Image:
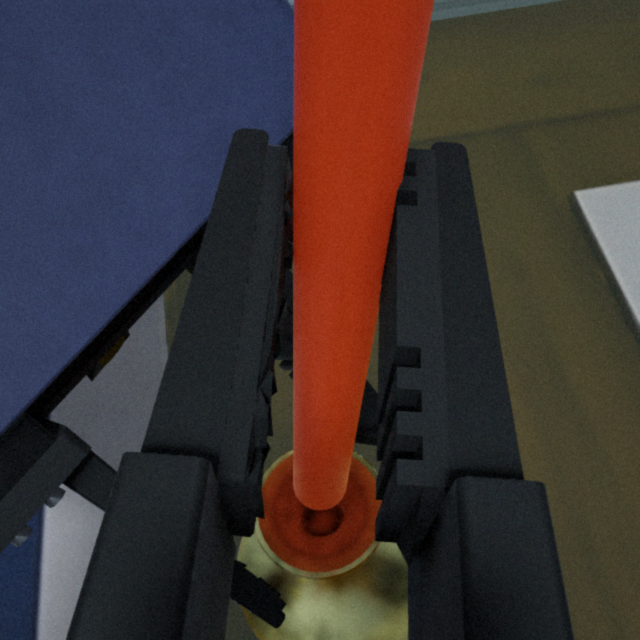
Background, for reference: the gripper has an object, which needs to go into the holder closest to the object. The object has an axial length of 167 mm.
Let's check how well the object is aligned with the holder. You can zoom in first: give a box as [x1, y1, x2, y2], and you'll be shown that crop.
[200, 390, 450, 640]
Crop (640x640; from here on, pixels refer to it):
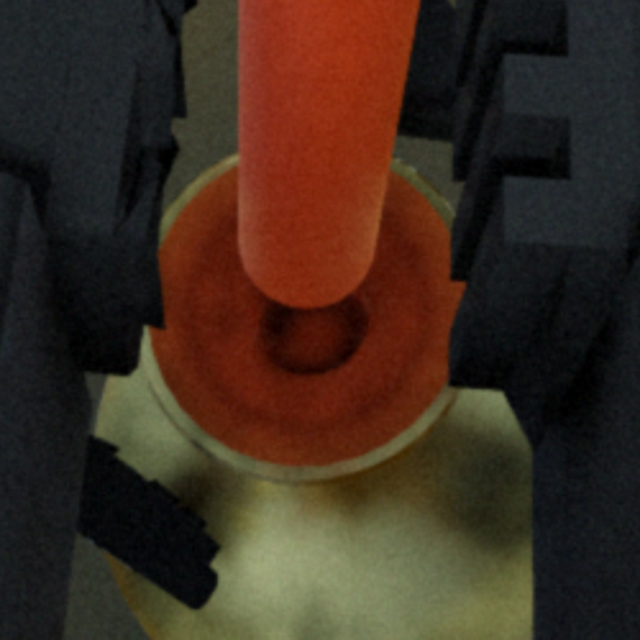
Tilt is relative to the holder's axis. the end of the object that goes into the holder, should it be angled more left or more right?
right
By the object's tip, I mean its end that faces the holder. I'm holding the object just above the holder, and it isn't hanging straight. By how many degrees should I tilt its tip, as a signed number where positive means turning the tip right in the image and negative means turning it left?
5.7°
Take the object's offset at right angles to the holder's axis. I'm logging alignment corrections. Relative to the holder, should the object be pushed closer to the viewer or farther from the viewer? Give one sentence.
It should be pushed farther from the viewer.
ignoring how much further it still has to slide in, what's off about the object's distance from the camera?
it's too close
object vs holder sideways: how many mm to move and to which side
1.1 mm, left
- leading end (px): (306, 244)
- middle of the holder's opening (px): (305, 298)
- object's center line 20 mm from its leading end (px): (314, 154)
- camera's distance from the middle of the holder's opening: 17.7 cm
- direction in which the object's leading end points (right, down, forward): [-0.03, 0.55, 0.83]
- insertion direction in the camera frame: [0.07, 0.53, 0.84]
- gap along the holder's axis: 26.9 mm
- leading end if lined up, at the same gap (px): (285, 207)
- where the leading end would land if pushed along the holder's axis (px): (324, 332)
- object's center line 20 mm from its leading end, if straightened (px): (288, 159)
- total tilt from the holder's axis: 5.7°
